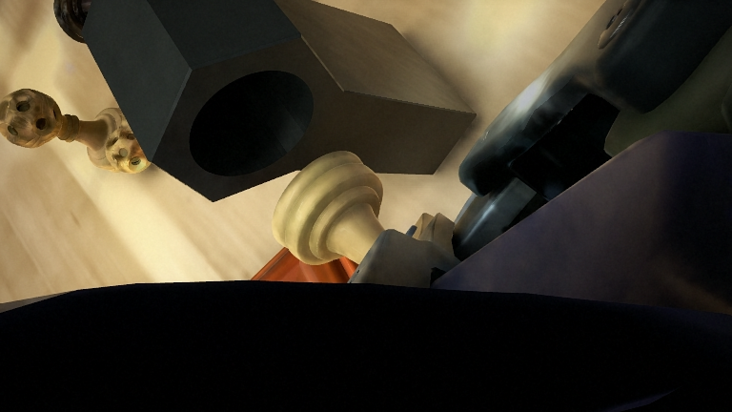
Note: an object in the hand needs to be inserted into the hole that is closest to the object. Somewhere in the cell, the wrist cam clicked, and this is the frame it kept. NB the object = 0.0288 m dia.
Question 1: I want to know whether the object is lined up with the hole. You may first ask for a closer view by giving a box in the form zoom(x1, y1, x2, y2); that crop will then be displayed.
zoom(100, 10, 440, 350)
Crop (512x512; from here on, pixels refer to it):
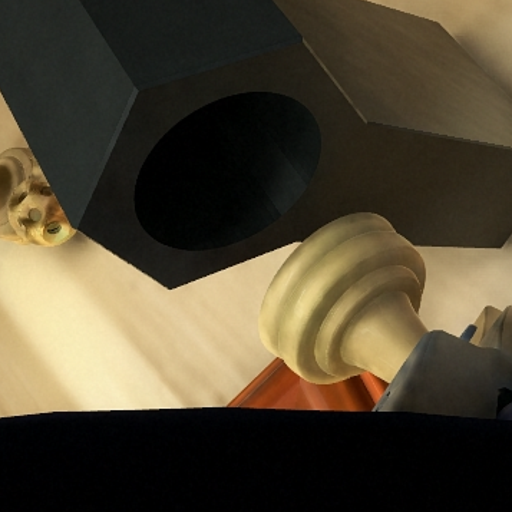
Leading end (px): (328, 285)
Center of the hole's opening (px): (231, 175)
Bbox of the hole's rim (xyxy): [134, 91, 321, 250]
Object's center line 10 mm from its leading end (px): (367, 320)
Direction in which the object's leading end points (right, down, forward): [-0.66, -0.57, 0.49]
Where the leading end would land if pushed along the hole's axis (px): (287, 226)
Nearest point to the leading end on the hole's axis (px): (274, 238)
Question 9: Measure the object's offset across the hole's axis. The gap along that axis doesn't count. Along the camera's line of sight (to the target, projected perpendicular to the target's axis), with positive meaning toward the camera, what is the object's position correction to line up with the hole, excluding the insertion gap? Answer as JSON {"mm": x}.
{"mm": 19}
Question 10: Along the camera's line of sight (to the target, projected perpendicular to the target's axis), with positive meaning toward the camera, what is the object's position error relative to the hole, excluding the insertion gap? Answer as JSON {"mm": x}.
{"mm": -19}
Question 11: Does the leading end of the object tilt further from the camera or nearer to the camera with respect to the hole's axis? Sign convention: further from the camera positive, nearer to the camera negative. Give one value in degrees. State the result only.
1
